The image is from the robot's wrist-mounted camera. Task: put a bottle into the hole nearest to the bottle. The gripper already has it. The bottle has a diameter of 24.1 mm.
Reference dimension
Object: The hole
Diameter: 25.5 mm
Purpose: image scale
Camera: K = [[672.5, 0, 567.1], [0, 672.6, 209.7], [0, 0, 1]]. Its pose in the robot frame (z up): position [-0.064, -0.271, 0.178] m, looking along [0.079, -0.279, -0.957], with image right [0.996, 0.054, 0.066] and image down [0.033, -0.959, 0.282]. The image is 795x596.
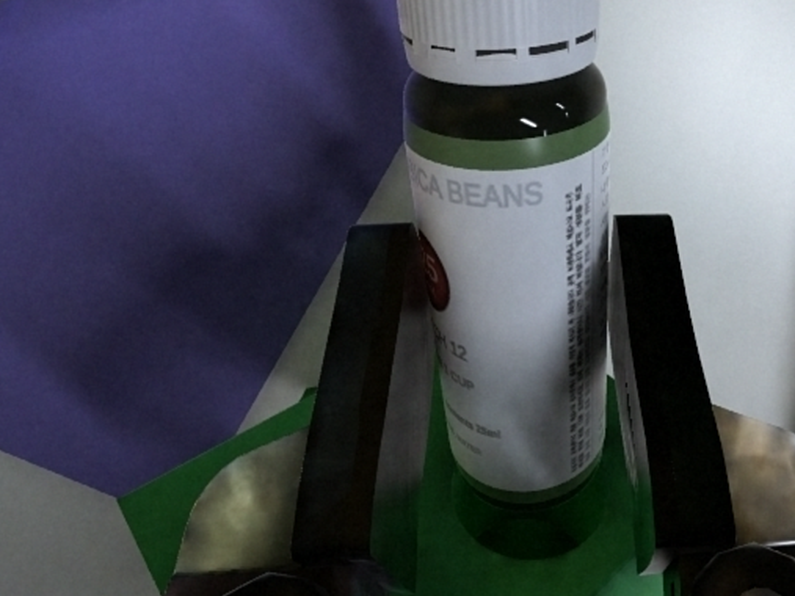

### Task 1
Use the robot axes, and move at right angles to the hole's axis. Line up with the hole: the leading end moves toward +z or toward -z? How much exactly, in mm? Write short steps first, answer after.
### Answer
Move to the right ≈ 0.5 mm, along [1.00, -0.02, 0.05]
Move further from the camera ≈ -1.7 mm, along [0.06, 0.28, -0.96]
z: 0.5 × 0.05 + -1.7 × -0.96 = 1.7 mm
Final answer: +z, 1.7 mm

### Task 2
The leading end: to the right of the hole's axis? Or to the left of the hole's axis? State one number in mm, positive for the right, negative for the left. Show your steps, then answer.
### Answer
Leading end at [529, 455], hole at [531, 483]
Gap along the axis ≈ 4.7 mm
Pushed straight in, it lands at [528, 473]
Its miss has a component of 3.2 px to the left
Scale that way ≈ 6.15 px/mm
Offset = 3.2 / 6.15 = 0.5 mm
Final answer: -0.5

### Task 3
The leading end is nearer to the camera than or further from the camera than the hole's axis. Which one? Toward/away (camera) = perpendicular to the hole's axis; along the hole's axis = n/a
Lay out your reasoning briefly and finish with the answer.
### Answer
Leading end at [529, 455], hole at [531, 483]
Gap along the axis ≈ 4.7 mm
Pushed straight in, it lands at [528, 473]
Its miss has a component of 9.1 px further from the camera
Scale that way ≈ 5.36 px/mm
Offset = 9.1 / 5.36 = 1.7 mm
Final answer: further

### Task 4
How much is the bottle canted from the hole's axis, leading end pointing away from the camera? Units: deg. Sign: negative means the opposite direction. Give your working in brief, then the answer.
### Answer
Leading end at [529, 455]
50 mm back along its center line: [511, 176]
If it were straight, that would be at [546, 185]
The difference has a component of 7.9 px further from the camera
At about 4.1 px/mm, that's 7.9 / 4.1 = 1.9 mm
Its back end leans asin(1.9 / 50) = 2° that way, so its leading end points nearer to the camera
Final answer: -2

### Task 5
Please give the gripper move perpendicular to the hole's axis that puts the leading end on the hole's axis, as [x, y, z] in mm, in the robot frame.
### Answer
[0.4, -0.5, 1.7]

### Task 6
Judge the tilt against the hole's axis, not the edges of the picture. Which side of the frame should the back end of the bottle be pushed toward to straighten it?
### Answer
Right

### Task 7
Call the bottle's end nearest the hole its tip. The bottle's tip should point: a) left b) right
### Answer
a

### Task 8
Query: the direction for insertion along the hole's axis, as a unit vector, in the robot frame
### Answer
[0.00, -0.96, -0.28]
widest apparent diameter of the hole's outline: 158 px
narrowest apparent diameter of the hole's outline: 139 px
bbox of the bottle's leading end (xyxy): [458, 402, 600, 518]
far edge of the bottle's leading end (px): [533, 402]
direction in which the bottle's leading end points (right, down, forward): [0.02, 0.87, 0.50]
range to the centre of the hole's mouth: 11.7 cm
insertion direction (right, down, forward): [-0.07, 0.84, 0.53]
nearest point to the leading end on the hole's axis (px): [532, 464]
